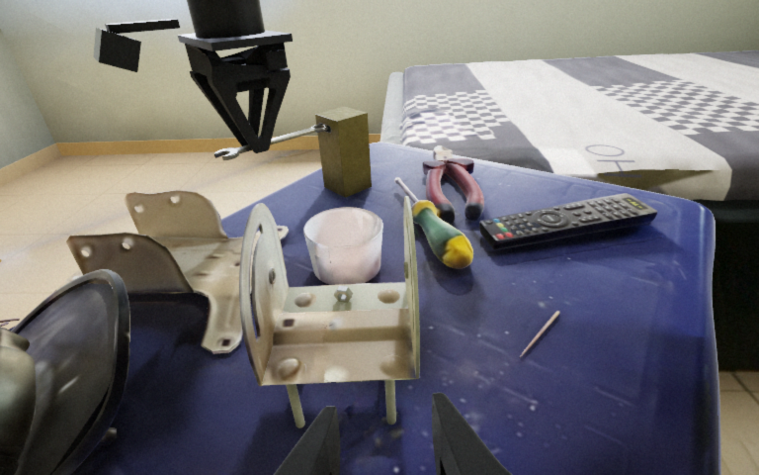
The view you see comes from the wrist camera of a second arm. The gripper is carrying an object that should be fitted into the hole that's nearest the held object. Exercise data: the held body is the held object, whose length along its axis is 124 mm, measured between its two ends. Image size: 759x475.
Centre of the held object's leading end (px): (326, 126)
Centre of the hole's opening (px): (325, 127)
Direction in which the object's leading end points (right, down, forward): [0.76, -0.37, 0.53]
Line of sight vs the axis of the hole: 58 deg
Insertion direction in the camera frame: [0.75, -0.38, 0.55]
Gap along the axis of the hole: 0.6 mm
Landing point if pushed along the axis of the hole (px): (326, 126)
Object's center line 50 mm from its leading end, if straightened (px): (286, 137)
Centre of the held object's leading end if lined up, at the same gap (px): (324, 128)
